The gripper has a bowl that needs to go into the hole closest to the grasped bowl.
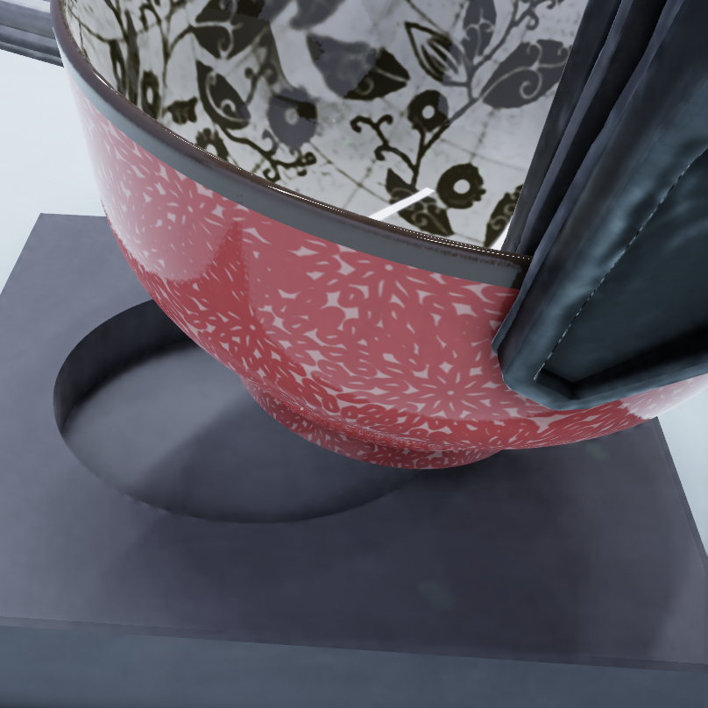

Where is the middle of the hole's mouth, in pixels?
(253, 386)
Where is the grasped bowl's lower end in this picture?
(381, 367)
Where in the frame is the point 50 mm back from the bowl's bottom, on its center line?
(457, 97)
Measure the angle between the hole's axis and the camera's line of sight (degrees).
54°
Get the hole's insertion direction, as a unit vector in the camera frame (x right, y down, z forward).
[-0.02, 0.79, 0.61]
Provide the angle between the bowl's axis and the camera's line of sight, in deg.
55°
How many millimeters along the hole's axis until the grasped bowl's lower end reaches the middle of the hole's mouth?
10.6 mm
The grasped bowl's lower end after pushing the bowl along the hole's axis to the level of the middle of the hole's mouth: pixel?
(376, 415)
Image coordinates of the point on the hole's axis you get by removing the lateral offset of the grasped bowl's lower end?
(254, 339)
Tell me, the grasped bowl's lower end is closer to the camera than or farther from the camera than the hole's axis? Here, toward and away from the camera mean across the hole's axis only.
Closer
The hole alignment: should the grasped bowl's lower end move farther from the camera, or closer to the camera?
Farther
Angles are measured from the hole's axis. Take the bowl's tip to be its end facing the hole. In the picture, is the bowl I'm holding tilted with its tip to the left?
Yes
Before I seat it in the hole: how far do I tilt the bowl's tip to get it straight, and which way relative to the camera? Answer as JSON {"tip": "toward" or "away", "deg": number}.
{"tip": "toward", "deg": 2}
